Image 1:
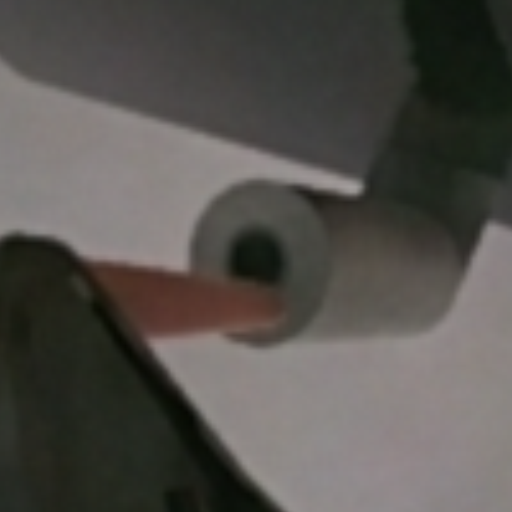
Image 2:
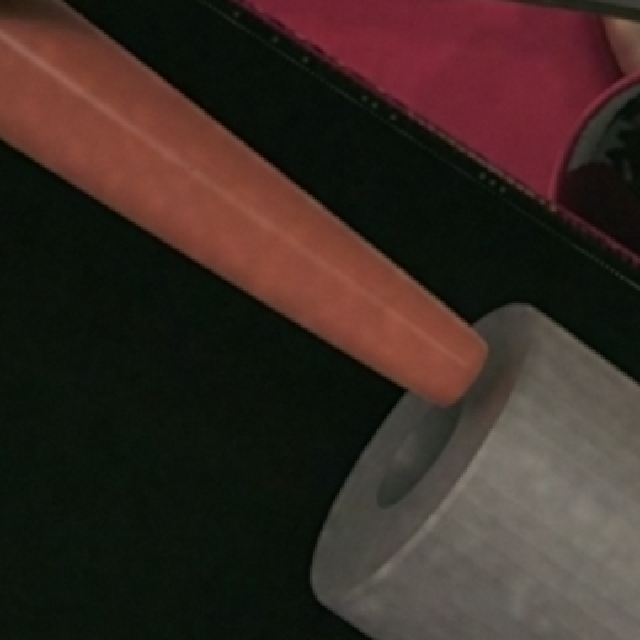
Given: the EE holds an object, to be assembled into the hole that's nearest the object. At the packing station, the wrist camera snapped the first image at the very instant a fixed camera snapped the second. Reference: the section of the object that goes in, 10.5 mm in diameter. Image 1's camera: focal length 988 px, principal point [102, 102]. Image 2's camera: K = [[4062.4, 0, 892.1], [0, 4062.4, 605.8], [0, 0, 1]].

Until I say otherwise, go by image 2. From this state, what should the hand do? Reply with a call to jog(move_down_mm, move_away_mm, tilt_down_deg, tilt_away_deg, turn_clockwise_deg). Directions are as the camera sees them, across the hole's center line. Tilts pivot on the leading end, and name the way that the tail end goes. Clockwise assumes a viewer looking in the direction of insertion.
jog(6.9, 4.7, -1, -1, 0)

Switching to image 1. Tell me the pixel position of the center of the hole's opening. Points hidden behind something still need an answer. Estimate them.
[255, 262]

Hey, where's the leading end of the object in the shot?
[273, 306]

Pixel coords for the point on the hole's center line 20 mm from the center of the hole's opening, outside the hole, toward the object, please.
[189, 258]

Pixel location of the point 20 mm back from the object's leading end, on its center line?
[206, 305]

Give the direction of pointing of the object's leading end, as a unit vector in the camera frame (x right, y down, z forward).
[0.64, 0.17, 0.75]

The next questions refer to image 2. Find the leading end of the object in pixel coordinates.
[474, 382]

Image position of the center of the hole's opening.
[420, 449]

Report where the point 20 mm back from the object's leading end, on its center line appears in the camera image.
[269, 237]

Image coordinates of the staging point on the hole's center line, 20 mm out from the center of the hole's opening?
[220, 307]

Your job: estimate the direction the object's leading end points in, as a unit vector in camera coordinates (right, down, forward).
[0.76, 0.54, 0.36]

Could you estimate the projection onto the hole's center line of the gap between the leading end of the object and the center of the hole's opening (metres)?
0.0010

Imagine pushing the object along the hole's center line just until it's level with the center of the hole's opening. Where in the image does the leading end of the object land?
[483, 389]

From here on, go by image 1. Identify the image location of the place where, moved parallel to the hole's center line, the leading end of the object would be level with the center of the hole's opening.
[276, 306]

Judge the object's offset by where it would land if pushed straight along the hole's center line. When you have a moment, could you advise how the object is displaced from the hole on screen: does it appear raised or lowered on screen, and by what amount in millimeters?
Lowered, 7.3 mm

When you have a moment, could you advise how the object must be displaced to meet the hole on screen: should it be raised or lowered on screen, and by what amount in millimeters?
Raised, 7.3 mm
